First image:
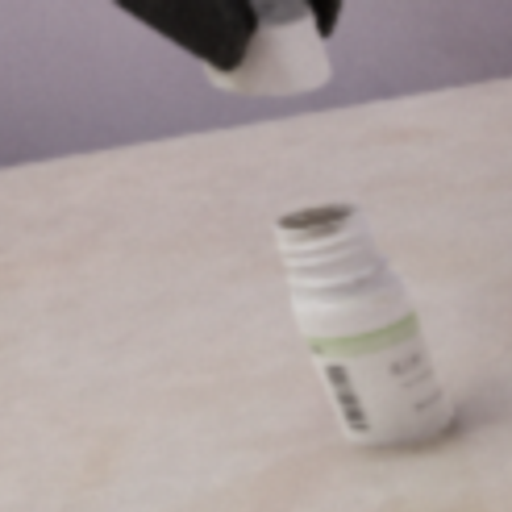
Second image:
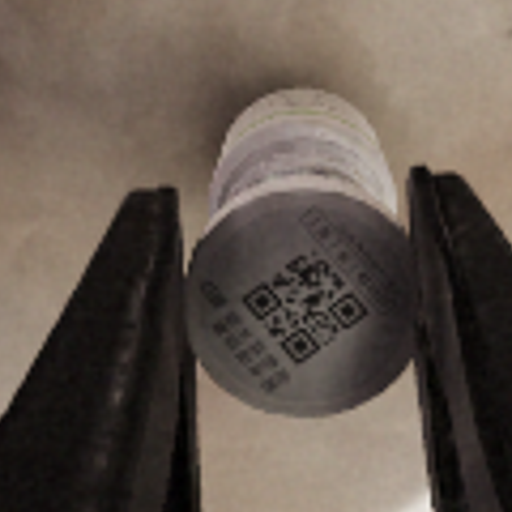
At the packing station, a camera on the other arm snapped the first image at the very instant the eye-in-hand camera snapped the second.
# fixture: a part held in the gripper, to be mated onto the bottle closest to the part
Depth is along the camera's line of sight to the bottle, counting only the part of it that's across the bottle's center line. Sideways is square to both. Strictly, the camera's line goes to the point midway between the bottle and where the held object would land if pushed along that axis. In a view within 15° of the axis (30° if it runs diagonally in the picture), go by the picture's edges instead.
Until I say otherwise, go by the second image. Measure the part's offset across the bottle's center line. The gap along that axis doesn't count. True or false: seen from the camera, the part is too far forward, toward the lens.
True

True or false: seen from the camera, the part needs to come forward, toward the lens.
False

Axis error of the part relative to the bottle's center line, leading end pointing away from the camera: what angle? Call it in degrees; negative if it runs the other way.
10

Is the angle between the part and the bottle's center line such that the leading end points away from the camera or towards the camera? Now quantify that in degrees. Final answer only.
10° away
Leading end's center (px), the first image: (270, 76)
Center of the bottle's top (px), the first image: (317, 215)
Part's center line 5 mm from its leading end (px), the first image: (262, 47)
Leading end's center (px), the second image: (304, 286)
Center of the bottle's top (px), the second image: (303, 242)
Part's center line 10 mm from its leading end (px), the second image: (305, 303)
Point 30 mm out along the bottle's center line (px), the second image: (305, 324)
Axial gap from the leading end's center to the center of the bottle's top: 26 mm
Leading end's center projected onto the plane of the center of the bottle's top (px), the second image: (303, 221)
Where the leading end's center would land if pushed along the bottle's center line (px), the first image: (325, 216)

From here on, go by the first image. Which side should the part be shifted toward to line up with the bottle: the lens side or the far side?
the far side

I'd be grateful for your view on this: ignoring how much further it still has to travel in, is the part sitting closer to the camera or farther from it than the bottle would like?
closer
